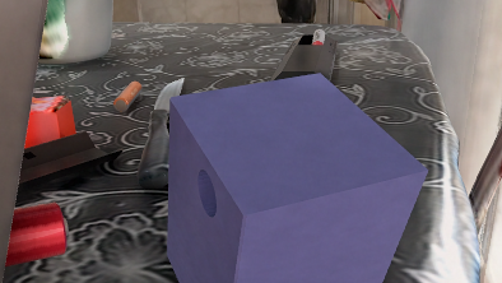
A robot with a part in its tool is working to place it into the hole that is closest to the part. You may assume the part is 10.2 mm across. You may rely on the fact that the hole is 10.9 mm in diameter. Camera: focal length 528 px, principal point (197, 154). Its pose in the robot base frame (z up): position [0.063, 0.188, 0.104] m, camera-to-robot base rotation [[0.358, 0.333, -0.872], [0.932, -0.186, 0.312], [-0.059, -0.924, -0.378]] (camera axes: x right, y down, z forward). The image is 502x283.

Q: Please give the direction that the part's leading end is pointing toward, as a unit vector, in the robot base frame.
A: [-0.08, 0.99, -0.08]
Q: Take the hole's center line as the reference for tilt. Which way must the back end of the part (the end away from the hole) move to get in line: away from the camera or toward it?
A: Away from the camera
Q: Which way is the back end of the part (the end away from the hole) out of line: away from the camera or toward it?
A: Toward it
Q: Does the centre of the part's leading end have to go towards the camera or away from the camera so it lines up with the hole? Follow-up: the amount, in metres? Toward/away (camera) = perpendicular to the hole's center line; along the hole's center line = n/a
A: 0.0048 m away
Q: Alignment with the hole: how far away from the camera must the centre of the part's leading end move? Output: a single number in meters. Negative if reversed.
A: 0.0048
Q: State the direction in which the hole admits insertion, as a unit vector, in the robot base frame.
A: [0.00, 1.00, 0.00]
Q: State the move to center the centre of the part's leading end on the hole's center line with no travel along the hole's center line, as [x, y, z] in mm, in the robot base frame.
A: [-4.4, 0.0, -2.0]
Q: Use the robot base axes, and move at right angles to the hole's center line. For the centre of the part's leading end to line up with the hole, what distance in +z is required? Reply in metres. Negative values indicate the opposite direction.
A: -0.0020
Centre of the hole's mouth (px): (206, 193)
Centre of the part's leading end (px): (66, 226)
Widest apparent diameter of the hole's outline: 49 px
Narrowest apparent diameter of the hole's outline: 15 px
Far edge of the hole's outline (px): (199, 195)
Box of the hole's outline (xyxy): [197, 169, 216, 217]
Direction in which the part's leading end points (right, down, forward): [0.90, -0.14, 0.41]
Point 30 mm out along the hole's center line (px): (71, 224)
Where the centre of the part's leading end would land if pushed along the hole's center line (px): (214, 193)
